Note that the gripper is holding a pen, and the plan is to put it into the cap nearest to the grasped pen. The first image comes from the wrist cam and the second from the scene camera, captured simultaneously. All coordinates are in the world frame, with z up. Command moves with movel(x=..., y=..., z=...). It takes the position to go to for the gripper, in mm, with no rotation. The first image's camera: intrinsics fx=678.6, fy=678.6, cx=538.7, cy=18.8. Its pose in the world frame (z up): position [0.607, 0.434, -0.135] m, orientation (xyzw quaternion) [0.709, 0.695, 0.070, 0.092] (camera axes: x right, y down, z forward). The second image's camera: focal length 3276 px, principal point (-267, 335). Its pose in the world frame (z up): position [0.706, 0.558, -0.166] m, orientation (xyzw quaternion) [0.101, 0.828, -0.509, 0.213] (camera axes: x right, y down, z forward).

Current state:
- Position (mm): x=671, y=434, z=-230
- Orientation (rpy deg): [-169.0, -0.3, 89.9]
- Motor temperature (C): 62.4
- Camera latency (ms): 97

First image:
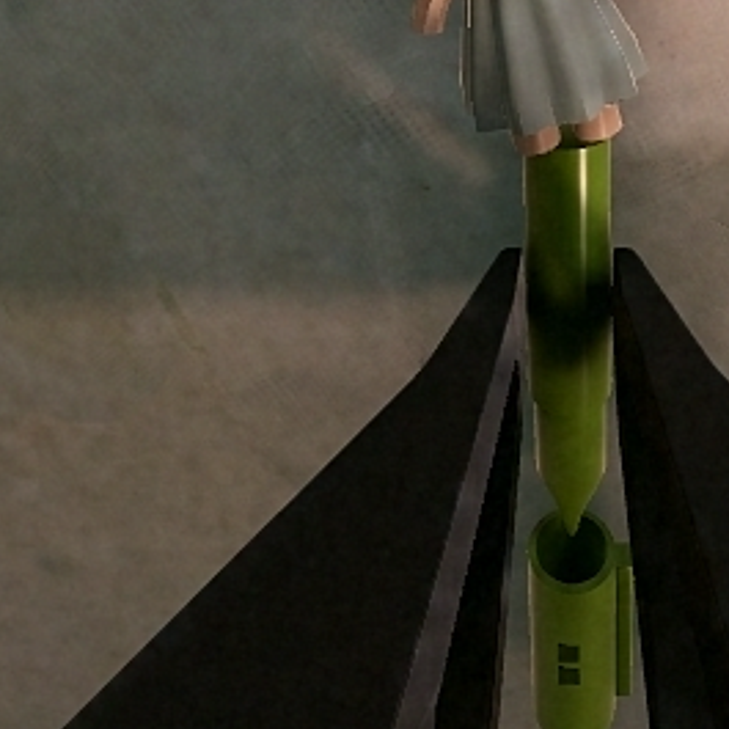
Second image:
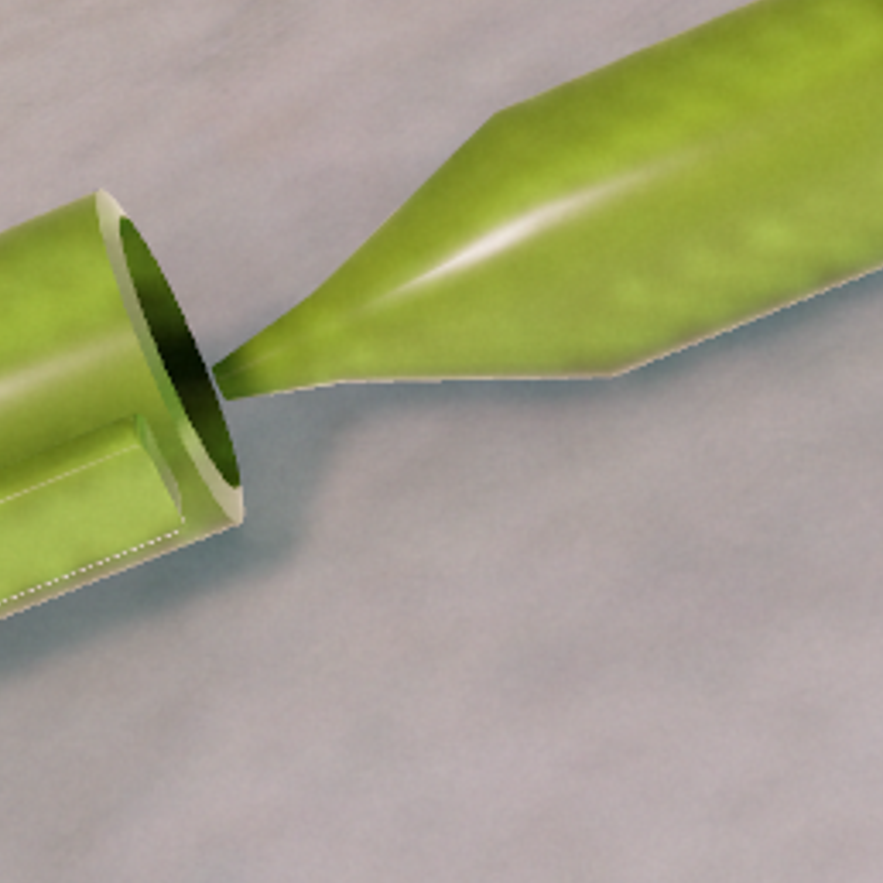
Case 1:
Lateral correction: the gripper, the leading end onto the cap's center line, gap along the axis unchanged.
movel(x=671, y=434, z=-228)
